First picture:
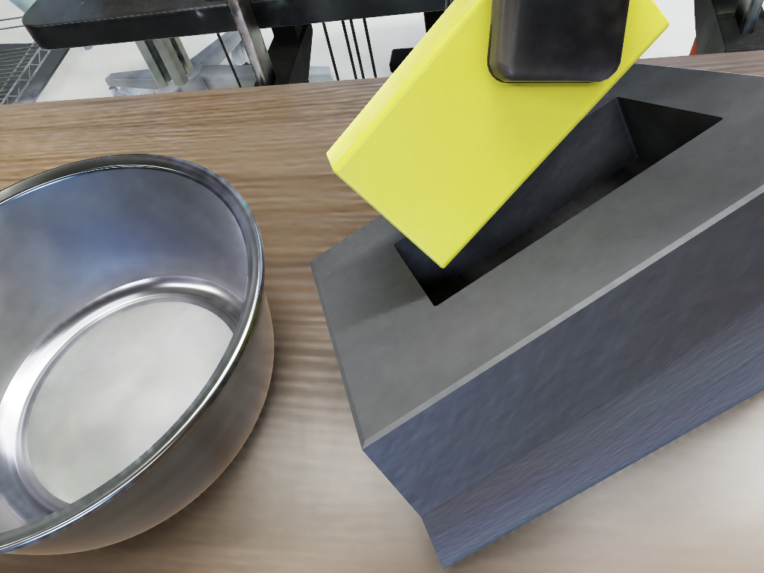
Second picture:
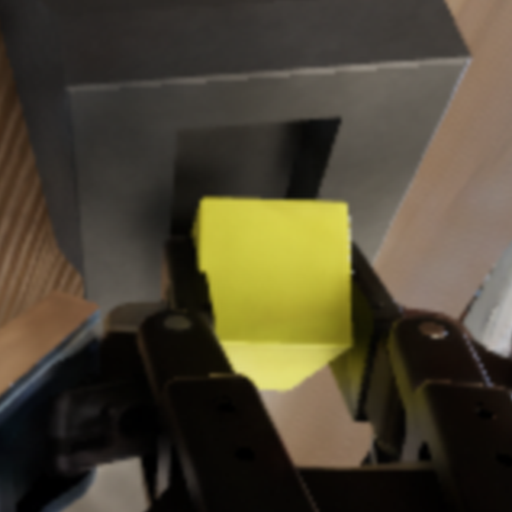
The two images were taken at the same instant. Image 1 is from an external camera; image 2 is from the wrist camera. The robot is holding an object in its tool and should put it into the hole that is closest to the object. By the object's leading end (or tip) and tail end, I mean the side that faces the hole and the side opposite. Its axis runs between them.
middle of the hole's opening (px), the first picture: (536, 190)
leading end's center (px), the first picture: (525, 146)
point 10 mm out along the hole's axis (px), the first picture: (517, 151)
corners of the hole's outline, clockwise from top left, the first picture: (392, 244), (616, 96), (725, 117), (434, 307)
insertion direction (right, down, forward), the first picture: [0.51, 0.73, 0.46]
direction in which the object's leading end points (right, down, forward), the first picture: [0.73, 0.60, 0.32]
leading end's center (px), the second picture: (250, 245)
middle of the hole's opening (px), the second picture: (242, 215)
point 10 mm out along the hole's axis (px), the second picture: (249, 249)
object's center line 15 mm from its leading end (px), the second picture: (252, 308)
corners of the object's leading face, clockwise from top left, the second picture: (200, 195), (348, 199), (287, 282), (178, 279)
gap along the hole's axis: 10.1 mm
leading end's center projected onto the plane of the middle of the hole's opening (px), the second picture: (242, 210)
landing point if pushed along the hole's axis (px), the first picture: (543, 185)
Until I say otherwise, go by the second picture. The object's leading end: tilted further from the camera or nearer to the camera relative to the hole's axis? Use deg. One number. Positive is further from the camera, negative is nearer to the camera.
-13
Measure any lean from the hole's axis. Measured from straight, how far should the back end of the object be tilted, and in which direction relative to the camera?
13°, toward the camera
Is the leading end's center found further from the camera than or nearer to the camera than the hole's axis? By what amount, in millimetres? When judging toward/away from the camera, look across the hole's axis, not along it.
nearer, 1.9 mm
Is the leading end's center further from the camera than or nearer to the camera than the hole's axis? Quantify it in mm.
nearer, 1.9 mm
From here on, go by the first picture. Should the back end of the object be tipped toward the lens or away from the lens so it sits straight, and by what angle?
Toward the lens, 3°
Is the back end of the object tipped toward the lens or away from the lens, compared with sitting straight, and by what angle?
Away from the lens, 3°
